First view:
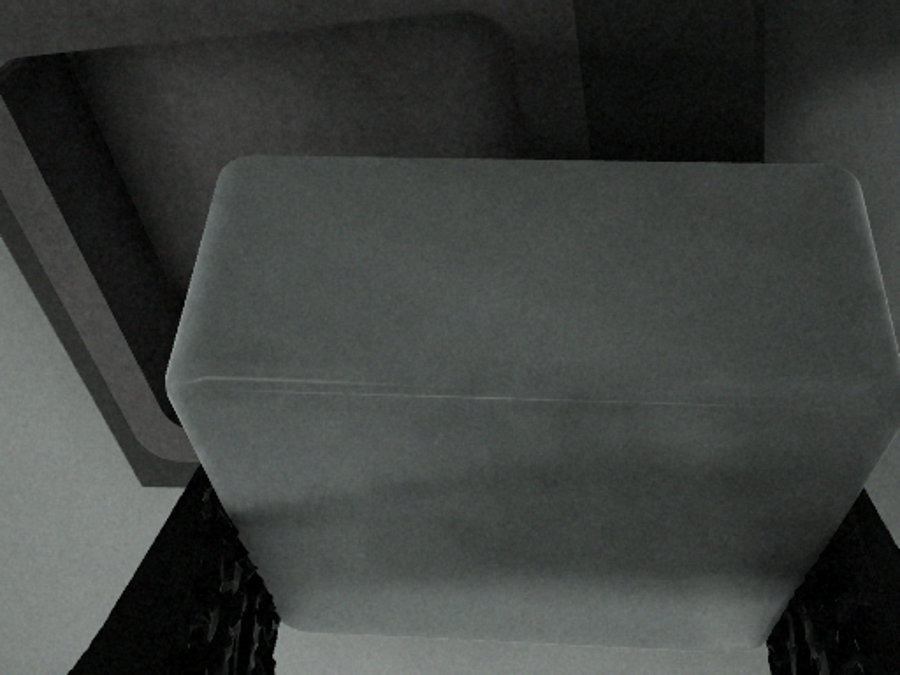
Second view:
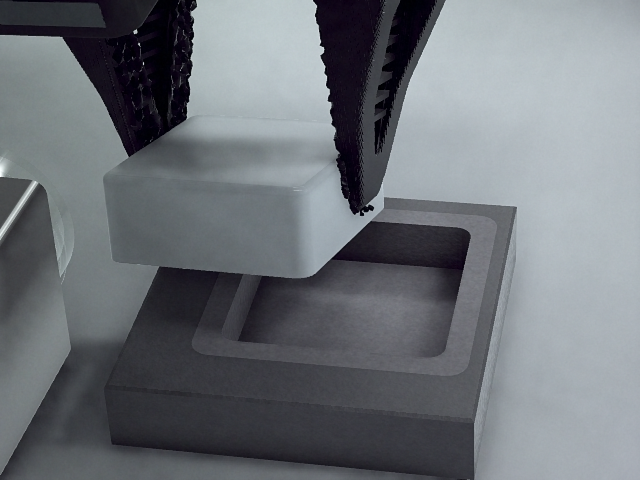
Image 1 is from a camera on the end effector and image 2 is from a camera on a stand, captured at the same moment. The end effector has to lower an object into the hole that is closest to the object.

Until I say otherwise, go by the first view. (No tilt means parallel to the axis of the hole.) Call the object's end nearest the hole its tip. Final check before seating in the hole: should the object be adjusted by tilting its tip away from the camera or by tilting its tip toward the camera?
It should be adjusted by tilting its tip 11° away from the camera.

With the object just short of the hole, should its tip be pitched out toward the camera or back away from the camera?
Back away from the camera

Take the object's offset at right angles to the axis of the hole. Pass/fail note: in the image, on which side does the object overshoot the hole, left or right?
Right

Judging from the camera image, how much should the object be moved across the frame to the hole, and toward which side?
28 mm toward the left

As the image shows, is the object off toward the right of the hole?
Yes

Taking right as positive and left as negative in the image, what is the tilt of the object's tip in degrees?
-10°

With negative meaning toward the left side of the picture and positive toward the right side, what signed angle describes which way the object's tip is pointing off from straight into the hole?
-10°

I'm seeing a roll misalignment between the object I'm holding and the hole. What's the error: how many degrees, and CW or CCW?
10° CW
